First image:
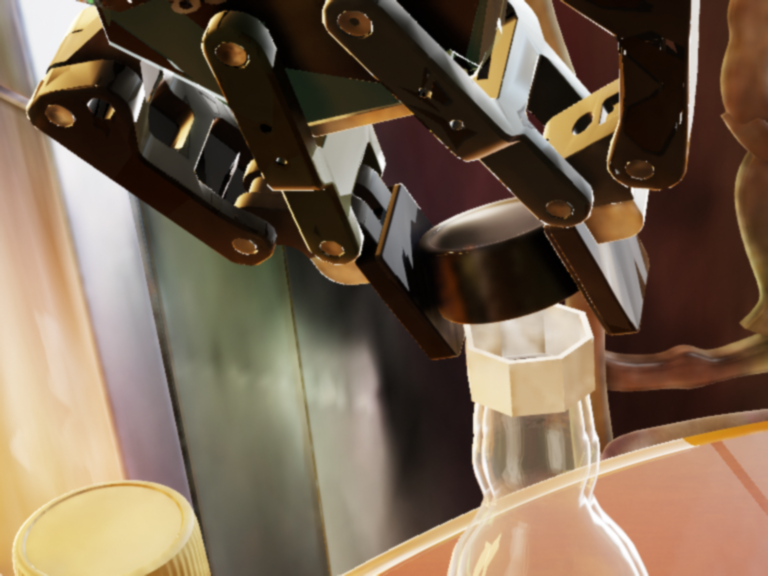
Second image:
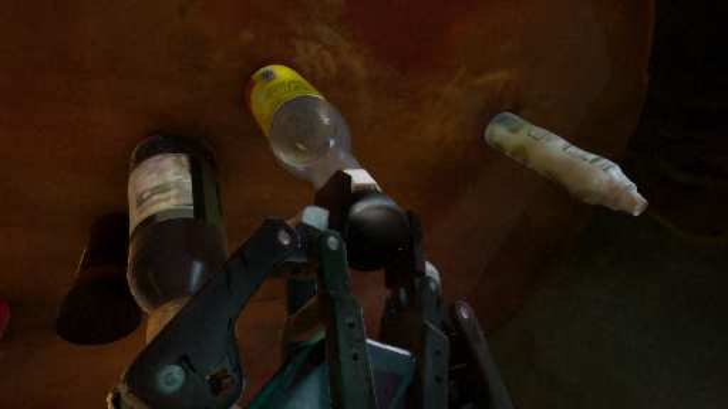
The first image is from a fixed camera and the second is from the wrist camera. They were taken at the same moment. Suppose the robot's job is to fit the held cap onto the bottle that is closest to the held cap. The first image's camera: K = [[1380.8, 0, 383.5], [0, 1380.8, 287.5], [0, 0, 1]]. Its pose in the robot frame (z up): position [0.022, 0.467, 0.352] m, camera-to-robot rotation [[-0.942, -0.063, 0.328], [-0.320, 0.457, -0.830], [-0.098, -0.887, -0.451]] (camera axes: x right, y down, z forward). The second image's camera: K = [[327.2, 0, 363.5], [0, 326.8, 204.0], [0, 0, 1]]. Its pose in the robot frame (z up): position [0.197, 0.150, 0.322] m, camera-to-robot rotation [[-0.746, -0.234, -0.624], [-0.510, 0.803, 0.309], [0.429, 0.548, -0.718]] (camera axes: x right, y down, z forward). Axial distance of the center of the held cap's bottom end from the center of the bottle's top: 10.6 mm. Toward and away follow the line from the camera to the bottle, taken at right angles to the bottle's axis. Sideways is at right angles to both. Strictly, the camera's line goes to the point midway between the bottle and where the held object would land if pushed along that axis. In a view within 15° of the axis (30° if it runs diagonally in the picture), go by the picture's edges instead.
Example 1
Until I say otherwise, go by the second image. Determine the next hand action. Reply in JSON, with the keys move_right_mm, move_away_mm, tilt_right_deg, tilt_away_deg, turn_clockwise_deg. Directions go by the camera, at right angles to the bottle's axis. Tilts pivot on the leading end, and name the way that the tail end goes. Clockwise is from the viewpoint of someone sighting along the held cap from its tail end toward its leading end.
{"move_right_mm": 3.0, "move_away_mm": 0.0, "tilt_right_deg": 2, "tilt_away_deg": 15, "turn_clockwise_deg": 0}
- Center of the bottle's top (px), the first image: [527, 330]
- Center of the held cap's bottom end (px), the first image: [515, 293]
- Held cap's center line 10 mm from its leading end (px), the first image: [503, 251]
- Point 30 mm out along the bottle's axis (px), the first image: [520, 208]
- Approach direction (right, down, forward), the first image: [0.10, 0.89, 0.45]
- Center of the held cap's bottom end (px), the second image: [364, 221]
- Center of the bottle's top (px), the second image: [360, 206]
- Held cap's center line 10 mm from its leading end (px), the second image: [370, 231]
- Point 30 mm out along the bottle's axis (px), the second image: [388, 242]
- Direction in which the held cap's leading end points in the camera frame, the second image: [-0.27, -0.41, 0.87]
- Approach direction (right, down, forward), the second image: [-0.43, -0.55, 0.72]
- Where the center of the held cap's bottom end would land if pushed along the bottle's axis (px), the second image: [355, 209]
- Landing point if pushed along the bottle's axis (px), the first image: [518, 335]
